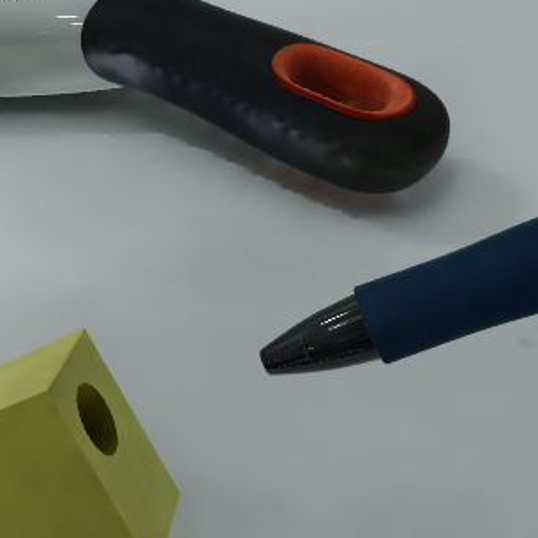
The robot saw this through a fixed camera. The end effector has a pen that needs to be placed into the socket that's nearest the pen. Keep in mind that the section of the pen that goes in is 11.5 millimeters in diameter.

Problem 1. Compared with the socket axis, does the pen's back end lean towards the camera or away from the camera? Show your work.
If it were straight, the pen would be seen about 75° from end-on
It's seen about 80° from end-on
Its back end leans 80 - 75 = 5° away from the camera, so its leading end points towards the camera
Answer: Away
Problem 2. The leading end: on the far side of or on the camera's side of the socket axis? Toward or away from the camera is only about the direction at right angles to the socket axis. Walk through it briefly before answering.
Leading end at (264, 363), socket at (97, 418)
Gap along the axis ≈ 29.8 mm
Pushed straight in, it lands at (88, 435)
Its miss has a component of 14.7 px towards the camera
Scale that way ≈ 2.58 px/mm
Offset = 14.7 / 2.58 = 5.7 mm
Answer: Camera's side
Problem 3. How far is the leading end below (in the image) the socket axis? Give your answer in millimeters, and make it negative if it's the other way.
1.8
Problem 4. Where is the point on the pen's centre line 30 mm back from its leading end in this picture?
(474, 289)
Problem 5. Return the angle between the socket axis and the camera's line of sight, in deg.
67°
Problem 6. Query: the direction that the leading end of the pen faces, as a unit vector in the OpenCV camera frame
[-0.87, 0.37, 0.33]
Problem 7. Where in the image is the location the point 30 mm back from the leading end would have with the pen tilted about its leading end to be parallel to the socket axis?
(469, 279)
